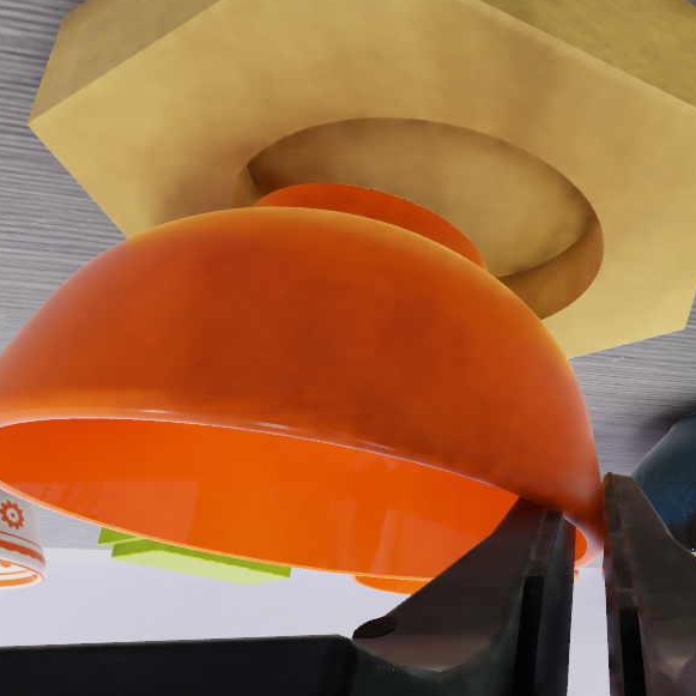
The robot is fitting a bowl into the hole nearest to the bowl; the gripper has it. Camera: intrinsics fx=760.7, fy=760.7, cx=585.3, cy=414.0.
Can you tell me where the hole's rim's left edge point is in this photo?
(231, 222)
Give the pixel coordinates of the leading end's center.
(371, 258)
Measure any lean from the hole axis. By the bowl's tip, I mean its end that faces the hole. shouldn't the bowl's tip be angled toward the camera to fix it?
no
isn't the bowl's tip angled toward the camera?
yes
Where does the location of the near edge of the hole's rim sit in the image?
(444, 123)
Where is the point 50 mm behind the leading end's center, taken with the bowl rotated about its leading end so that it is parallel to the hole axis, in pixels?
(346, 477)
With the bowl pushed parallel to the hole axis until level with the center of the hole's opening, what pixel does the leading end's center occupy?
(373, 239)
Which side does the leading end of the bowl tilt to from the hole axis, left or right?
right
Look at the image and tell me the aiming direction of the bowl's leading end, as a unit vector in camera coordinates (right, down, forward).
[0.08, -0.92, 0.38]
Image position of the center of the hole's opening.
(425, 250)
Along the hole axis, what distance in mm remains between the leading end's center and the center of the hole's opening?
5 mm
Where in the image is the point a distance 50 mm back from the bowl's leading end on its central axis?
(322, 476)
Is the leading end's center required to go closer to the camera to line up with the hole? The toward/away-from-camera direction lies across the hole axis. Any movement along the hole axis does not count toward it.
no
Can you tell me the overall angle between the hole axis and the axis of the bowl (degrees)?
6 degrees
